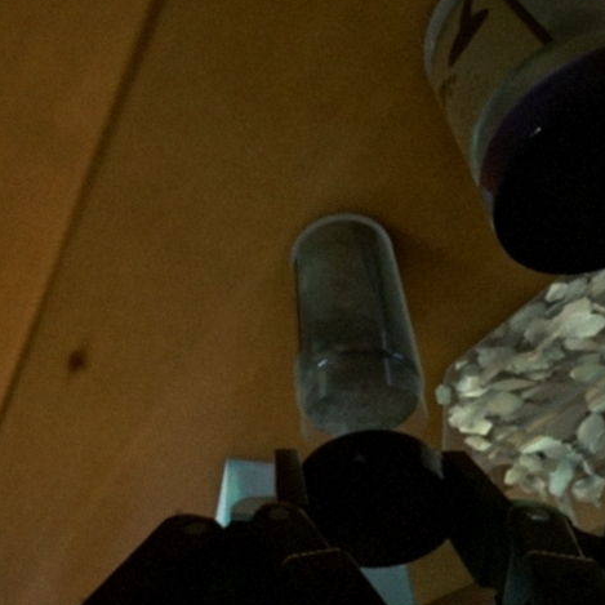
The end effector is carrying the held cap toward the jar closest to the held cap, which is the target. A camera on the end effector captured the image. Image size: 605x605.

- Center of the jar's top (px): [360, 405]
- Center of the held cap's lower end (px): [370, 486]
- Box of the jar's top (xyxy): [305, 366, 418, 438]
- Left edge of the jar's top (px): [304, 412]
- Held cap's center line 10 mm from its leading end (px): [374, 512]
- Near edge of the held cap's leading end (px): [362, 429]
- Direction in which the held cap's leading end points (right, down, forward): [0.07, -0.61, 0.79]
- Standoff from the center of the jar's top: 29.5 mm
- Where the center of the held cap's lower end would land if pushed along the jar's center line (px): [360, 409]
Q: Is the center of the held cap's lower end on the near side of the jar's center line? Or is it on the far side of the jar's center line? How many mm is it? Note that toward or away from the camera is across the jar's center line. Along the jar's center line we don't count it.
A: 2.2 mm to the far side
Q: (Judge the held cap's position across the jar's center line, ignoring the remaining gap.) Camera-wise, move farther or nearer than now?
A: Nearer
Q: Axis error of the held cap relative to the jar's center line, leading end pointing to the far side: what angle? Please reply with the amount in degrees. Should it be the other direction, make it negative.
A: 13
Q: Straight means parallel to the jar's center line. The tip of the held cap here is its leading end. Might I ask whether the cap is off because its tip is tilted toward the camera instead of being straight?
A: No
